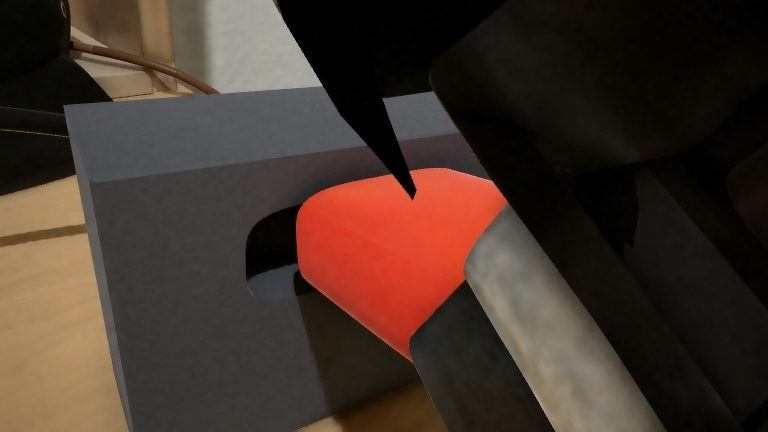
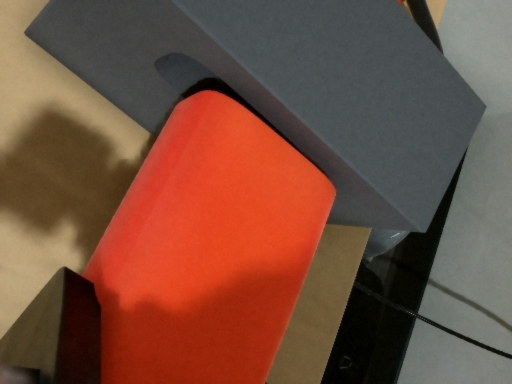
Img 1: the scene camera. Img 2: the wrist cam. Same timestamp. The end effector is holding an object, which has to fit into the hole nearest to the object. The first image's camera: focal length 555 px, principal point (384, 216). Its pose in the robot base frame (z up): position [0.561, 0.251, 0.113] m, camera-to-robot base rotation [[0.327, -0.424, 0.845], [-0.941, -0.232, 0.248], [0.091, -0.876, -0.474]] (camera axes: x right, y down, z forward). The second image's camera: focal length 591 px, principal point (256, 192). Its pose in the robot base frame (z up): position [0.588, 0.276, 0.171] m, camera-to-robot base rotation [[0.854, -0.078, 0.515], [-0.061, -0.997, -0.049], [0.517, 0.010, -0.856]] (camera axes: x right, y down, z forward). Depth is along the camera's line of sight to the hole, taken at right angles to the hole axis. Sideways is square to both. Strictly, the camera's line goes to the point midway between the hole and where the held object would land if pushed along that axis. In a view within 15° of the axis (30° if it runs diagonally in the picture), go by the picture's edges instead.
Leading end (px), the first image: (385, 223)
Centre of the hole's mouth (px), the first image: (342, 242)
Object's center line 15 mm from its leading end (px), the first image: (429, 243)
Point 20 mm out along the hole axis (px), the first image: (393, 294)
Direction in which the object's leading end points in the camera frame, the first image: [-0.54, -0.24, 0.80]
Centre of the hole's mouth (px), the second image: (234, 117)
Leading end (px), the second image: (258, 151)
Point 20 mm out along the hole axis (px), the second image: (188, 189)
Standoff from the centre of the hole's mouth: 5 mm
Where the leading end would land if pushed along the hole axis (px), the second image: (268, 134)
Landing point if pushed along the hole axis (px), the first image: (374, 213)
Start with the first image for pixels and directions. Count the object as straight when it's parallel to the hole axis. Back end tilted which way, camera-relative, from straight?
Toward the camera.
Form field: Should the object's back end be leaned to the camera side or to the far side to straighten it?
The back end should be leaned 9° to the far side.
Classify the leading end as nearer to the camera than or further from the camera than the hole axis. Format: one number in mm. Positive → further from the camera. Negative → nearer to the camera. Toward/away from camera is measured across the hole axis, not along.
+1
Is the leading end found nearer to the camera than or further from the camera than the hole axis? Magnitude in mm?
1 mm further
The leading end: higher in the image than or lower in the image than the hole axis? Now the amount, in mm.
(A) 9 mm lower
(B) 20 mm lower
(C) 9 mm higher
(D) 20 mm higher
C
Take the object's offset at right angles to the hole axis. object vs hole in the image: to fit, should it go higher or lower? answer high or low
low
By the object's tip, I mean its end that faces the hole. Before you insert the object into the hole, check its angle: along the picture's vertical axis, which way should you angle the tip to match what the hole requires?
Up
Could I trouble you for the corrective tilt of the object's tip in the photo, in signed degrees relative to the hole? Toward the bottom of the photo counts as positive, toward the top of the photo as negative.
-9°
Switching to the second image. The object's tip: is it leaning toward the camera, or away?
away
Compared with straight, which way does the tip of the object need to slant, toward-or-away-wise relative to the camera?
Toward the camera
